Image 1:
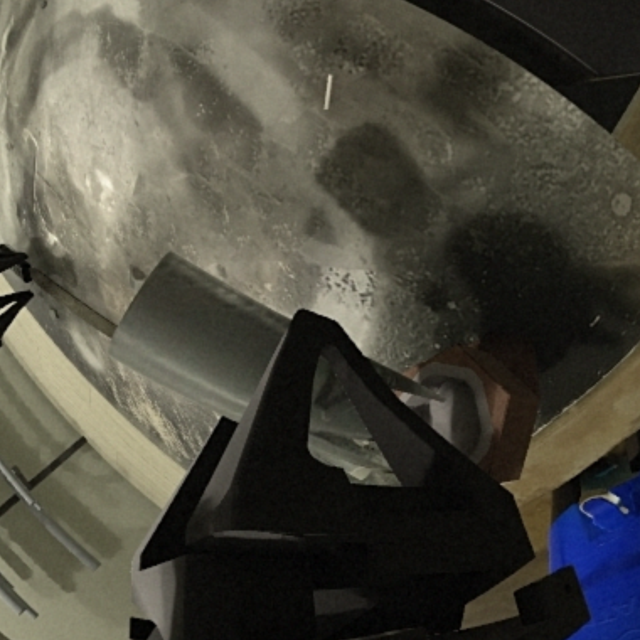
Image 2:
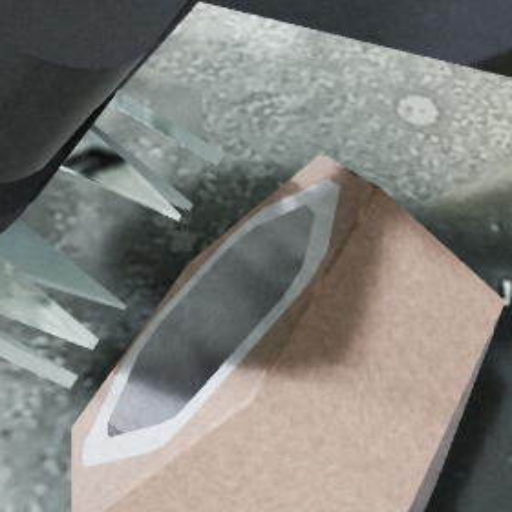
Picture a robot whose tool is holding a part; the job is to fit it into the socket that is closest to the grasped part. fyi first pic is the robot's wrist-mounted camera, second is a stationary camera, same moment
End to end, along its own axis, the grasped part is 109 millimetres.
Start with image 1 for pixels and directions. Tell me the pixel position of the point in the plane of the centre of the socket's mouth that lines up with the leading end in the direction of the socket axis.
[435, 434]
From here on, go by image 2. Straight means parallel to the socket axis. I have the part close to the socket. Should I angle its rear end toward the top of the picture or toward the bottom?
Top
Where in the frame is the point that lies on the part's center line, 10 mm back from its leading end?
[85, 236]
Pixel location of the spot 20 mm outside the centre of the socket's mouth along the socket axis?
[101, 231]
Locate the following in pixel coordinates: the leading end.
[151, 272]
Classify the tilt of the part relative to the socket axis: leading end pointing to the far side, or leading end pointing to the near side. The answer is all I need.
Near side
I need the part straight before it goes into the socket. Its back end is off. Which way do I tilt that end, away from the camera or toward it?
Toward the camera.
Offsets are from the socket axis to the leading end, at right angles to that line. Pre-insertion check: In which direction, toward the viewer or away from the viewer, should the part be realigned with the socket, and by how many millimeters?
Away from the viewer, 4.4 mm
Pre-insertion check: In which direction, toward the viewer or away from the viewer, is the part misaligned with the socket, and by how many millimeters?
Toward the viewer, 4.4 mm
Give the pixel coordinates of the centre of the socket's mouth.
[211, 316]
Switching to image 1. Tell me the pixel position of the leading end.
[415, 433]
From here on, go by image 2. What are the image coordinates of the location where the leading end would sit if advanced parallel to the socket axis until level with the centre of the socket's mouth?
[217, 322]
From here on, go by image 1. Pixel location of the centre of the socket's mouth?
[437, 424]
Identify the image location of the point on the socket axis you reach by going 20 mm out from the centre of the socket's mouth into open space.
[403, 421]
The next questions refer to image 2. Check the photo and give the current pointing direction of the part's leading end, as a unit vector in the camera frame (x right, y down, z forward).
[0.82, 0.52, 0.25]
